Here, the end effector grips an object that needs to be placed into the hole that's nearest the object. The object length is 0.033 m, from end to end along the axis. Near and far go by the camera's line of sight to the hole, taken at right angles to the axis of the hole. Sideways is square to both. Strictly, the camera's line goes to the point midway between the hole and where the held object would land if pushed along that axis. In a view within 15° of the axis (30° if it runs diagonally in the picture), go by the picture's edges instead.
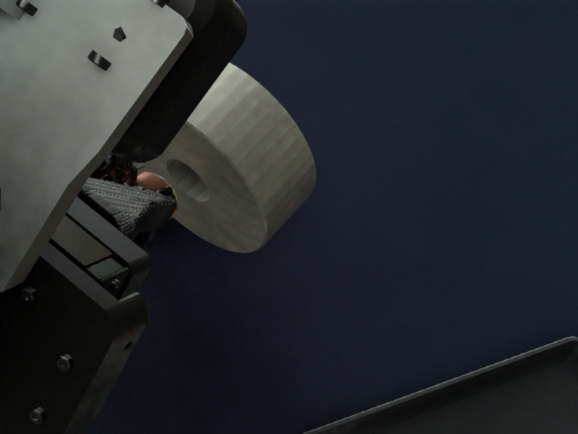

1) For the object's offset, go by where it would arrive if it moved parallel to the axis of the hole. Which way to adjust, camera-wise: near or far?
Far.
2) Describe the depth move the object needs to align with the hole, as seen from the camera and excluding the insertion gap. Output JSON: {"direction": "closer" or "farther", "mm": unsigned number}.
{"direction": "farther", "mm": 4.6}
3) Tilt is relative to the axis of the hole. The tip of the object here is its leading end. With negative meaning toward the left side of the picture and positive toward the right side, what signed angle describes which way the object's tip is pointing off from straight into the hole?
+5.7°
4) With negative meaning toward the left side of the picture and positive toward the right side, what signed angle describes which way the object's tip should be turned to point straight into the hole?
-5.7°
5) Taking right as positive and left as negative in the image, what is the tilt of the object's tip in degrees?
5.7°
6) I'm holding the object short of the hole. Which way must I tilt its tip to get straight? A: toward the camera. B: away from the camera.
A
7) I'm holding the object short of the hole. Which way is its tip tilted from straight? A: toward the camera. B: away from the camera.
B
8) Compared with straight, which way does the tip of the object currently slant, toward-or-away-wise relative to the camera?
Away from the camera
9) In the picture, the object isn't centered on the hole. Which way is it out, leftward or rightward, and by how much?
Leftward, 3.2 mm
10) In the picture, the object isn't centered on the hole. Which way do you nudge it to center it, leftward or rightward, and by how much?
Rightward, 3.2 mm
